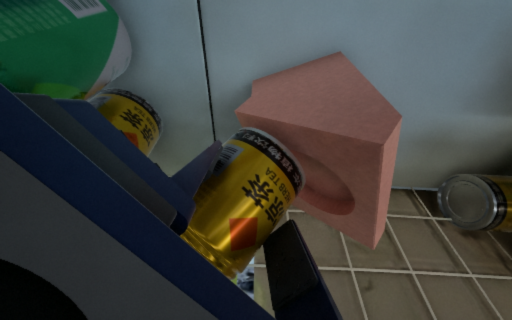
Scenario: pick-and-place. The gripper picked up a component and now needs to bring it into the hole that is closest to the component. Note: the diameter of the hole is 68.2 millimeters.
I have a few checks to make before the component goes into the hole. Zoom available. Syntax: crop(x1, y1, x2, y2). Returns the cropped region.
crop(130, 30, 420, 320)
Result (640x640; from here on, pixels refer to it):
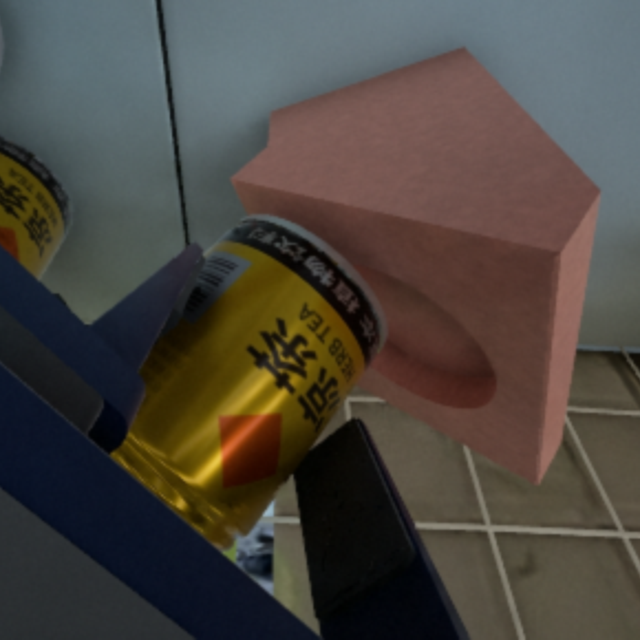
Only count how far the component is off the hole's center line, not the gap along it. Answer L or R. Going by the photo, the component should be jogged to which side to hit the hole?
R
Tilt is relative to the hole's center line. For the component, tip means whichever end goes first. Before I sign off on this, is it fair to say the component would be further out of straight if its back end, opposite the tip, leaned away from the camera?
No
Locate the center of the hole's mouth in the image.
(395, 339)
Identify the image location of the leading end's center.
(305, 288)
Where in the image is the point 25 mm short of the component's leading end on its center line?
(259, 341)
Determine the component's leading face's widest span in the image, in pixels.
190
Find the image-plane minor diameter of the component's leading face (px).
82
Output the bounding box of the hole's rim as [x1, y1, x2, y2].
[315, 264, 496, 408]
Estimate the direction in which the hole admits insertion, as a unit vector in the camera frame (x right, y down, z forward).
[0.64, -0.68, 0.36]
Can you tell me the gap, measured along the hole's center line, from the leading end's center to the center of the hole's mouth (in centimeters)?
0.6
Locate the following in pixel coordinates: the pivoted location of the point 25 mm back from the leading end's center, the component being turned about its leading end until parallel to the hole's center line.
(258, 340)
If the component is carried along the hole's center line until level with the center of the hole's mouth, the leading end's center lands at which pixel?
(316, 276)
